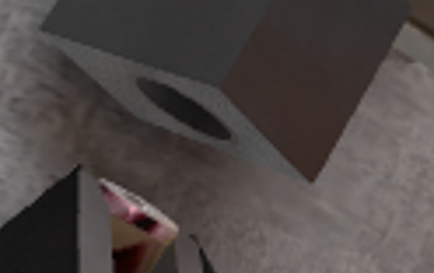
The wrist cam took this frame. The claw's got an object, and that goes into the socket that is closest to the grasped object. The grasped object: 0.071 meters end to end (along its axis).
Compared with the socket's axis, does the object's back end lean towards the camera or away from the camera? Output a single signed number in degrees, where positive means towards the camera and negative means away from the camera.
-11.4
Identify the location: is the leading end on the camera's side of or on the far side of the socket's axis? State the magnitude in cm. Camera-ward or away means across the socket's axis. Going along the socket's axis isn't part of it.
Unclear from this view: somewhere between 0.3 cm to the camera's side and 0.9 cm to the far side. I'd look again from closer, or from another side.
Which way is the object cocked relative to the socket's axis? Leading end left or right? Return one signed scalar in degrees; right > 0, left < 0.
0.0
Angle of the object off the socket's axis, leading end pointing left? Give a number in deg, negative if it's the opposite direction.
0.0
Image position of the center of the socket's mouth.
(182, 109)
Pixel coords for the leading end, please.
(137, 201)
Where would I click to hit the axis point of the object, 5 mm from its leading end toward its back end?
(122, 225)
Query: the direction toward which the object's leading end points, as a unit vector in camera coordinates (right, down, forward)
[0.53, -0.85, 0.08]
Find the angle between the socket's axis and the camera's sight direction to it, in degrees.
77.7 degrees
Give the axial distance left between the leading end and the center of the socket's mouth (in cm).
1.7 cm
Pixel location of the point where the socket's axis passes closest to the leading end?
(130, 193)
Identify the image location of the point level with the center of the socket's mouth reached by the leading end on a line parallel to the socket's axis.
(188, 118)
